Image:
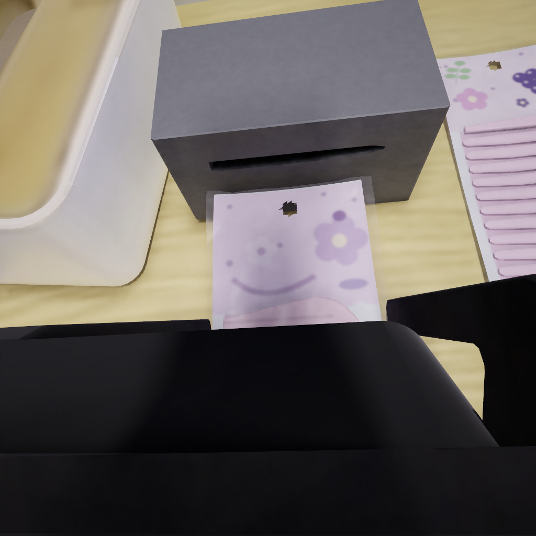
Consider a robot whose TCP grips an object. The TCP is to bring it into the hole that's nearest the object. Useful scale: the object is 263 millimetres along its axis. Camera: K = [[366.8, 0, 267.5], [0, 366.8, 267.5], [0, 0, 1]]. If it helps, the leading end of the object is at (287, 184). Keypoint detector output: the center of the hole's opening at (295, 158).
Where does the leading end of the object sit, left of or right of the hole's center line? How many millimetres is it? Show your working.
Leading end at (287, 184), hole at (295, 158)
Gap along the axis ≈ 4.7 mm
Pushed straight in, it lands at (286, 174)
Its miss has a component of 9.9 px left
Scale that way ≈ 2.59 px/mm
Offset = 9.9 / 2.59 = 3.8 mm
Answer: left, 3.8 mm

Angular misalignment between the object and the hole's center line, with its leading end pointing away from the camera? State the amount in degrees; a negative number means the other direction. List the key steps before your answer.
If it were straight, the object would be seen about 54° from end-on
It's seen about 56° from end-on
Its rear end leans 56 - 54 = 2° away from the camera, so its leading end points toward the camera
Answer: -2

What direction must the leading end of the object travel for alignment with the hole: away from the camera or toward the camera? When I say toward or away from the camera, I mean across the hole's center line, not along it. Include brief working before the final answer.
Leading end at (287, 184), hole at (295, 158)
Gap along the axis ≈ 4.7 mm
Pushed straight in, it lands at (286, 174)
Its miss has a component of 15.3 px away from the camera
Scale that way ≈ 1.65 px/mm
Offset = 15.3 / 1.65 = 9.3 mm
Answer: toward

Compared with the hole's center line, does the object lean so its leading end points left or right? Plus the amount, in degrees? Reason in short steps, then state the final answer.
Leading end at (287, 184)
50 mm back along its center line: (297, 306)
If it were straight, that would be at (296, 305)
The difference has a component of 0.9 px right
At about 2.92 px/mm, that's 0.9 / 2.92 = 0.3 mm
Its rear end leans asin(0.3 / 50) = 0° that way
Answer: 0°
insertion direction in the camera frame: [-0.04, -0.92, 0.39]
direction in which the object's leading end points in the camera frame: [-0.05, -0.93, 0.37]
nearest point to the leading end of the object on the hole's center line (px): (296, 168)
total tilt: 1°
